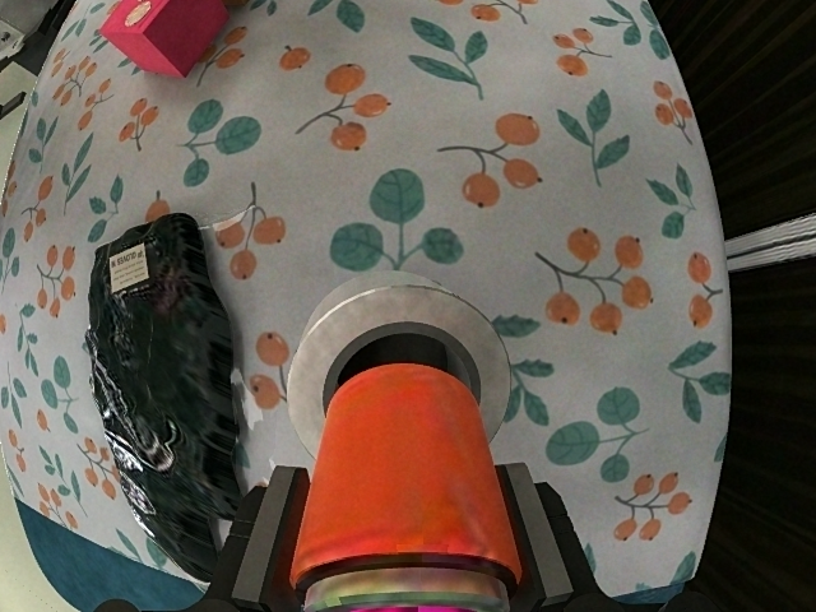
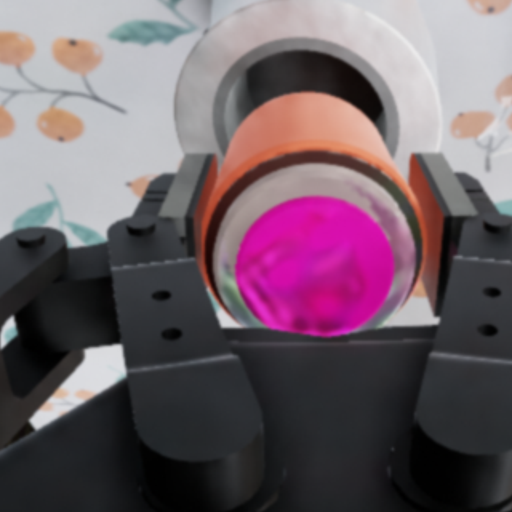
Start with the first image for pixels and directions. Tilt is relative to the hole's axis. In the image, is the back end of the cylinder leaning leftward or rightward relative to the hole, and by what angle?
Leftward, 11°

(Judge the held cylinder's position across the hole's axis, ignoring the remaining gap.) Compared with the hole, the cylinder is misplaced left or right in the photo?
Left

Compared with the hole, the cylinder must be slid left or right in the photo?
Right

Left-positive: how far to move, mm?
-2.6 mm

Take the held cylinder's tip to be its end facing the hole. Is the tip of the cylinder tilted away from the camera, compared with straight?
No

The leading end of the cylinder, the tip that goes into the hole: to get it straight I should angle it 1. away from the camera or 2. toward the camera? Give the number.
1

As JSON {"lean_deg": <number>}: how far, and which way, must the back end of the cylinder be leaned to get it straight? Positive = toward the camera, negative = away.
{"lean_deg": 11}

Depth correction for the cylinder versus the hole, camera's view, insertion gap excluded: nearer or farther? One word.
farther

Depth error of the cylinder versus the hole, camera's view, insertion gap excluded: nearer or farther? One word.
nearer

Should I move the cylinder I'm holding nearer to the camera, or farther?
I should move it farther.
